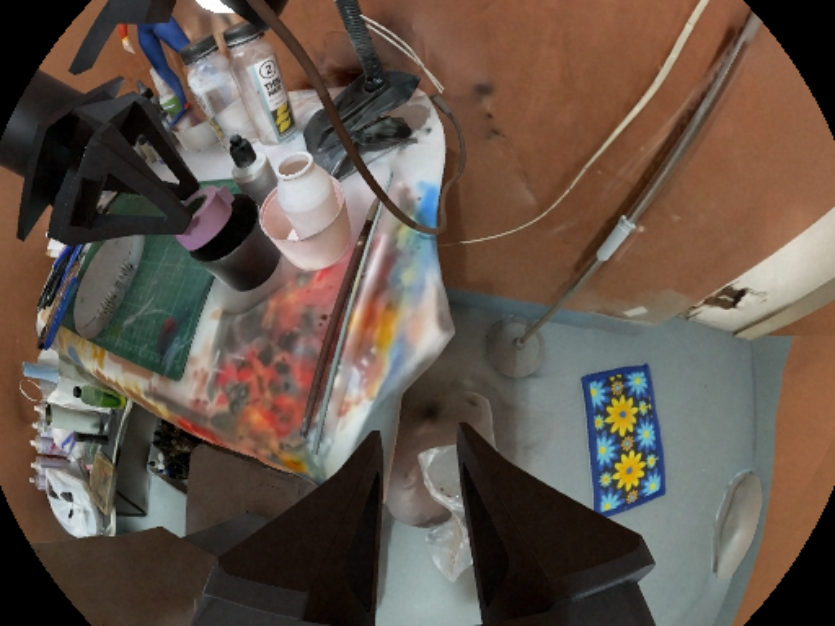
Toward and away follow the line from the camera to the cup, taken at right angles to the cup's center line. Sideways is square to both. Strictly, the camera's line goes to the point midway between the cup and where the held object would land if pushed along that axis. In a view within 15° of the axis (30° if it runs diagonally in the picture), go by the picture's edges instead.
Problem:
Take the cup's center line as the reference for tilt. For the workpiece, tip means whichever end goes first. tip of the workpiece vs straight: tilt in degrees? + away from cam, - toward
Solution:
-14°

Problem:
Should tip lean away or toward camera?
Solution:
away

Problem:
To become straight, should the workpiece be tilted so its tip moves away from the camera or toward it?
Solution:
It should be tilted so its tip moves away from the camera.

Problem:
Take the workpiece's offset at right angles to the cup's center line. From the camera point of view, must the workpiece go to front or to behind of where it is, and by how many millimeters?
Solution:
To behind, 17 mm

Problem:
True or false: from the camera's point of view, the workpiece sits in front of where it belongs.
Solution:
True

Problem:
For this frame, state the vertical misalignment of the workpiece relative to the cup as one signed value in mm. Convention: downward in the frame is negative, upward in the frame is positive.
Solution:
-7 mm

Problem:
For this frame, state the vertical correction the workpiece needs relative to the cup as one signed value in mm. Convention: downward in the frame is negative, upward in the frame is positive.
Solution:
+7 mm

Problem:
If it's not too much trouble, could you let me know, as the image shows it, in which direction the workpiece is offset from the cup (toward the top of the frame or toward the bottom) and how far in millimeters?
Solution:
Toward the bottom of the frame, 7 mm
